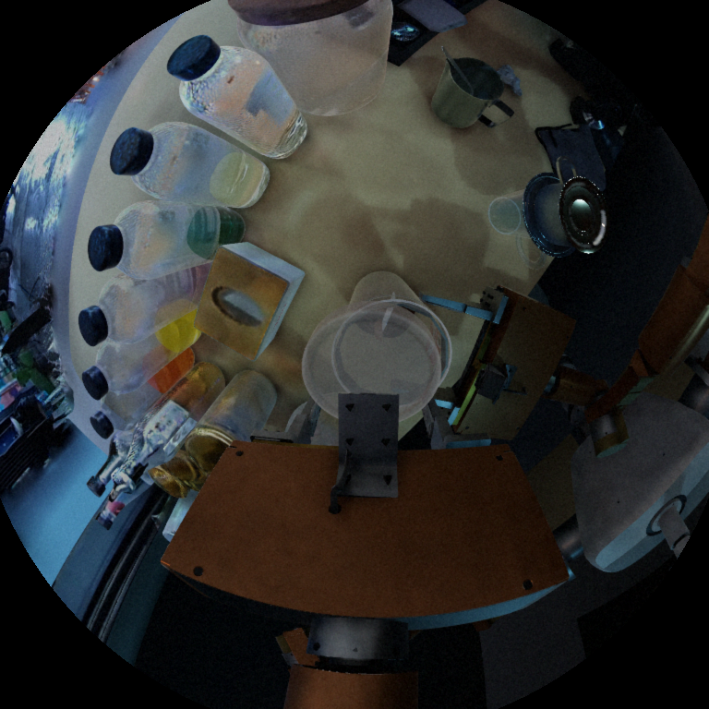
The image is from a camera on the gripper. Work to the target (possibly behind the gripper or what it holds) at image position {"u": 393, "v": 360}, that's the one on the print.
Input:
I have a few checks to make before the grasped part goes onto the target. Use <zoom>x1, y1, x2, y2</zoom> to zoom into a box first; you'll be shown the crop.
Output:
<zoom>240, 210, 490, 460</zoom>
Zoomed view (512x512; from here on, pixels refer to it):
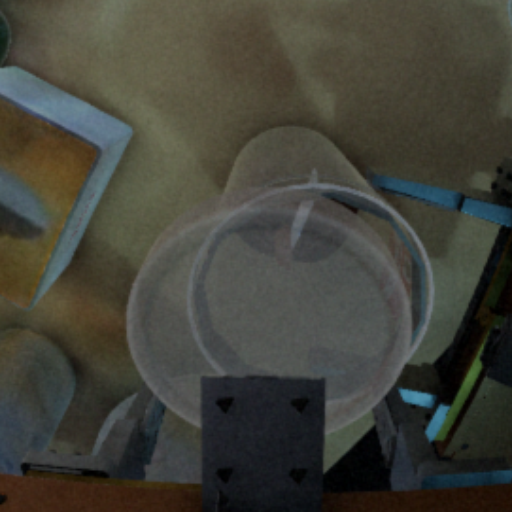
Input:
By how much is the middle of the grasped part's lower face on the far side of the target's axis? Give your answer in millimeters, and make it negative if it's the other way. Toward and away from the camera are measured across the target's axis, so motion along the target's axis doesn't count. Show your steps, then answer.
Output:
Leading end at (269, 315), target at (313, 308)
Gap along the axis ≈ 8.3 mm
Pushed straight on, it lands at (269, 305)
Its miss has a component of 7.5 px nearer to the camera
Scale that way ≈ 2.39 px/mm
Offset = 7.5 / 2.39 = 3.1 mm
Final answer: -3.1
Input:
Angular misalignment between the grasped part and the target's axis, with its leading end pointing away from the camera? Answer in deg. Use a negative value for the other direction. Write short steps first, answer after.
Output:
Leading end at (269, 315)
10 mm back along its center line: (268, 331)
If it were straight, that would be at (269, 329)
The difference has a component of 1.9 px further from the camera
At about 2.54 px/mm, that's 1.9 / 2.54 = 0.7 mm
Its tail end leans asin(0.7 / 10) = 4° that way, so its leading end points nearer to the camera
Final answer: -4
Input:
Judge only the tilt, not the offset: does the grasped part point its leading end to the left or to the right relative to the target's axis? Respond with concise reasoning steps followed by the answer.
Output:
Leading end at (269, 315)
10 mm back along its center line: (268, 331)
If it were straight, that would be at (269, 329)
The difference has a component of 1.2 px to the left
At about 2.91 px/mm, that's 1.2 / 2.91 = 0.4 mm
Its tail end leans asin(0.4 / 10) = 2° that way, so its leading end points to the right
Final answer: Right
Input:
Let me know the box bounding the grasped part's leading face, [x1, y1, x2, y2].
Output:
[137, 186, 402, 415]
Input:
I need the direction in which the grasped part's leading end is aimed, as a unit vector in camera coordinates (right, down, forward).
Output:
[0.08, -0.51, 0.86]
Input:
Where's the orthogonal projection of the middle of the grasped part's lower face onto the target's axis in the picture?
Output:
(315, 319)
